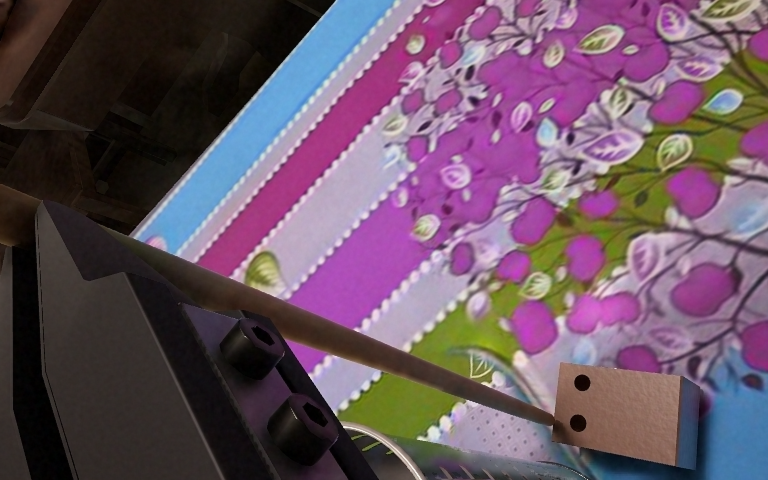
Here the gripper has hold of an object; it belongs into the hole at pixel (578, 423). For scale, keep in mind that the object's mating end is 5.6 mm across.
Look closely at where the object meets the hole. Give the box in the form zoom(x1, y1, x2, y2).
zoom(510, 360, 620, 470)
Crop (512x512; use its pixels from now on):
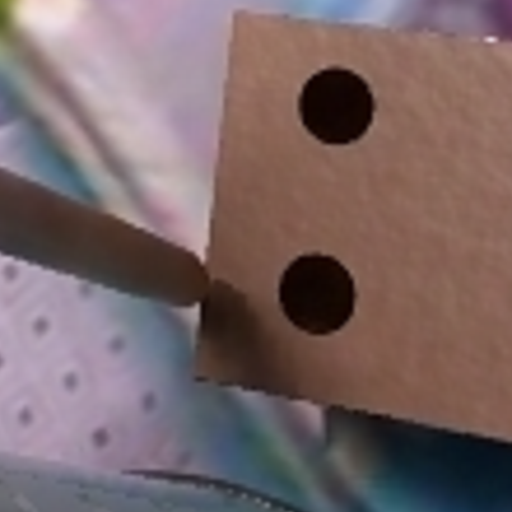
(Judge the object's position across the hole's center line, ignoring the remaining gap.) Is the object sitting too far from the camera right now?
Yes
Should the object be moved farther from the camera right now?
No
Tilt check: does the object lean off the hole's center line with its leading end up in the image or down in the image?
Down
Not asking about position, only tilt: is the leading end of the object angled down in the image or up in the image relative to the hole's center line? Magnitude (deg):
Down, 2°
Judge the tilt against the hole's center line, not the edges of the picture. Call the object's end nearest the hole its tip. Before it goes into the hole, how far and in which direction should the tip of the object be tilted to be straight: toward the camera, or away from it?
4° toward the camera
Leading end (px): [190, 282]
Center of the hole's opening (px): [317, 293]
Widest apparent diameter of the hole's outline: 83 px
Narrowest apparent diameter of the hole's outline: 76 px
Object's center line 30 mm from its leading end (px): [66, 236]
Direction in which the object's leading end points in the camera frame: [0.54, 0.35, 0.77]
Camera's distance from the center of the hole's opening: 26.5 cm
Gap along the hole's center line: 3.6 mm
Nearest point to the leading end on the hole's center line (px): [301, 289]
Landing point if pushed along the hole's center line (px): [207, 286]
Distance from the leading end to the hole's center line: 9.9 mm
